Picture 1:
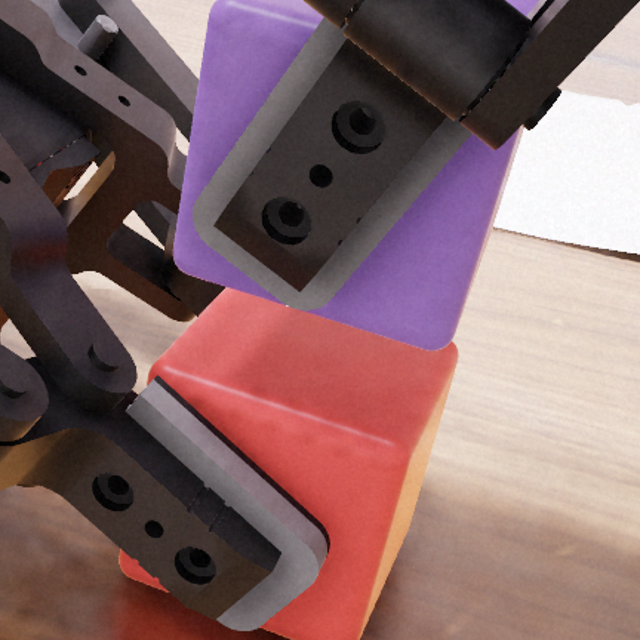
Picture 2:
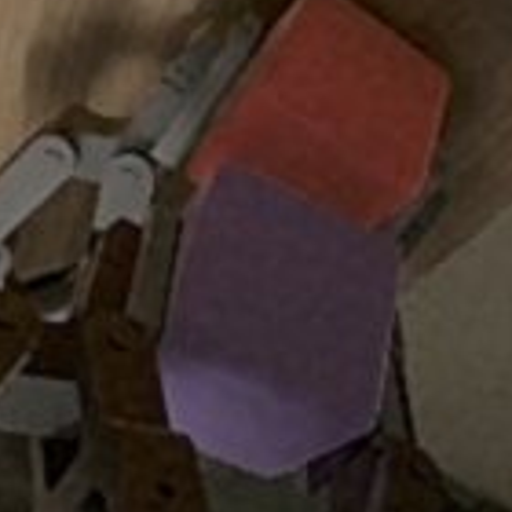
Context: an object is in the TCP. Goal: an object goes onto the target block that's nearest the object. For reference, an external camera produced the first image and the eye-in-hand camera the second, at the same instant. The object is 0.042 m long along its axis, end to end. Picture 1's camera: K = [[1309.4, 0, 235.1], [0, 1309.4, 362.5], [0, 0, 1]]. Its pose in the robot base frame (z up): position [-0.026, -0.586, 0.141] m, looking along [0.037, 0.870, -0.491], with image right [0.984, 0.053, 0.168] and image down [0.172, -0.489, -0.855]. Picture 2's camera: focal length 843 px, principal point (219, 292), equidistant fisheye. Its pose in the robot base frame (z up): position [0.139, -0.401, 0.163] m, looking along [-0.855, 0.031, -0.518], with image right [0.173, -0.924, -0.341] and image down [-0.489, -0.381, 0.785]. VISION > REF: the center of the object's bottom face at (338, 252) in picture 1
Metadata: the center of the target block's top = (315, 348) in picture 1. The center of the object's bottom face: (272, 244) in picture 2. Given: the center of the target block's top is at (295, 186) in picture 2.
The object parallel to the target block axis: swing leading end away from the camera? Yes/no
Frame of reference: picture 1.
No
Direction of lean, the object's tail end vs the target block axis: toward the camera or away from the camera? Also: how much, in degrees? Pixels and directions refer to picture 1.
Toward, 6°
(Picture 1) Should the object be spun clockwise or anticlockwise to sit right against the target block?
clockwise
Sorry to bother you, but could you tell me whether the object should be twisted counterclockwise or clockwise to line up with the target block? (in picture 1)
Clockwise
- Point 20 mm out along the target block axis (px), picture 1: (341, 235)
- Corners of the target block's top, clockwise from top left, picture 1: (240, 266), (462, 336), (406, 449), (149, 362)
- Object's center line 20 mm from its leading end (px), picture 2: (251, 325)
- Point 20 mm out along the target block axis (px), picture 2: (267, 254)
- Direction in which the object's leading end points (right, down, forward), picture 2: [0.24, -0.82, 0.51]
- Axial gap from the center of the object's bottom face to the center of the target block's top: 17.3 mm
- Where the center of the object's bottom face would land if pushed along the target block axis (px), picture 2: (296, 186)
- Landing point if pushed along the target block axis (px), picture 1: (316, 349)
